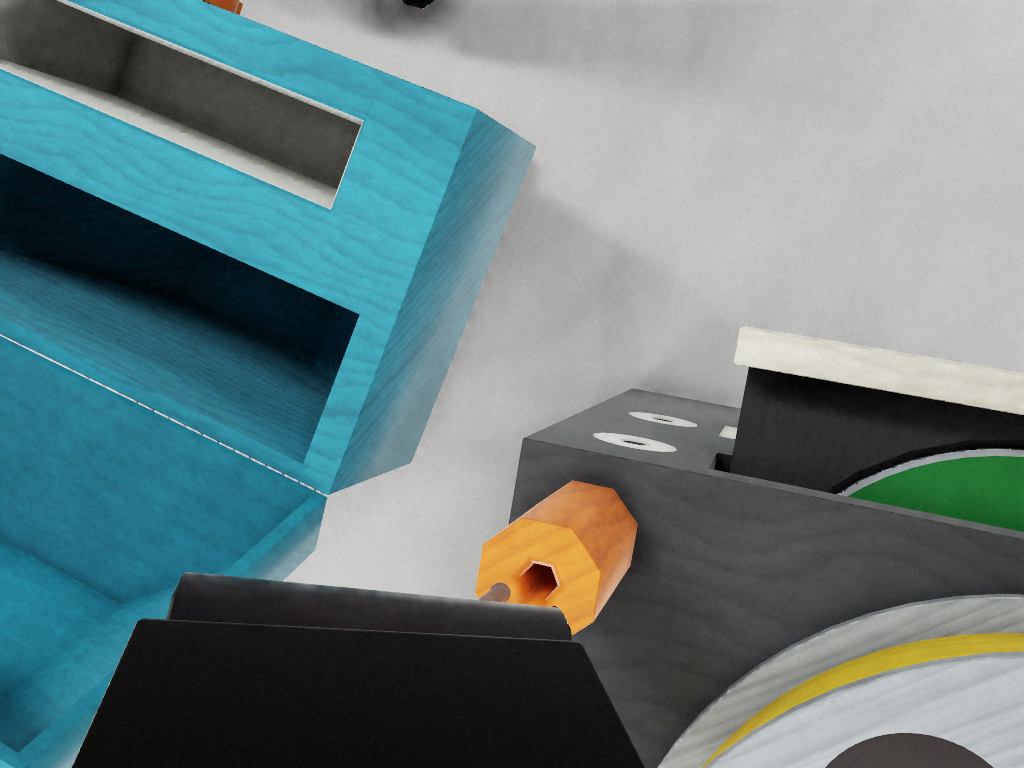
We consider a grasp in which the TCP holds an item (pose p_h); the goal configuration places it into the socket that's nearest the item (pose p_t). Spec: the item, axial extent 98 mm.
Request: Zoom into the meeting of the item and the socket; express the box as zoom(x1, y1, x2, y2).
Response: zoom(420, 500, 570, 650)
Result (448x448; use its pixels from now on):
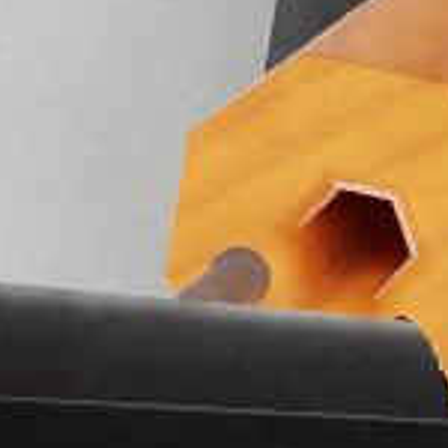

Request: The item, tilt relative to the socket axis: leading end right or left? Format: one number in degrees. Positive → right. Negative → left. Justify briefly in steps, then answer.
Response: Leading end at (249, 270)
10 mm back along its center line: (191, 317)
If it were straight, that would be at (201, 315)
The difference has a component of 10.3 px left
At about 17.69 px/mm, that's 10.3 / 17.69 = 0.6 mm
Its rear end leans asin(0.6 / 10) = 3° that way, so its leading end points right
Final answer: 3

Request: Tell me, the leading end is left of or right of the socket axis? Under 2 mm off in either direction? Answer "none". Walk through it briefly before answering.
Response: Leading end at (249, 270), socket at (349, 247)
Gap along the axis ≈ 7.2 mm
Pushed straight in, it lands at (281, 240)
Its miss has a component of 68.1 px left
Scale that way ≈ 16.36 px/mm
Offset = 68.1 / 16.36 = 4.2 mm
Final answer: Left

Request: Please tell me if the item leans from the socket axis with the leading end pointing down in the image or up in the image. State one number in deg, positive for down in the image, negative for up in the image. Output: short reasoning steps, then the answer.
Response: Leading end at (249, 270)
10 mm back along its center line: (191, 317)
If it were straight, that would be at (201, 315)
The difference has a component of 2.7 px down in the image
At about 18.08 px/mm, that's 2.7 / 18.08 = 0.1 mm
Its rear end leans asin(0.1 / 10) = 1° that way, so its leading end points up in the image
Final answer: -1
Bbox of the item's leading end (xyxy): [220, 240, 278, 300]
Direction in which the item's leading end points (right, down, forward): [0.31, -0.08, 0.95]
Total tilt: 3°
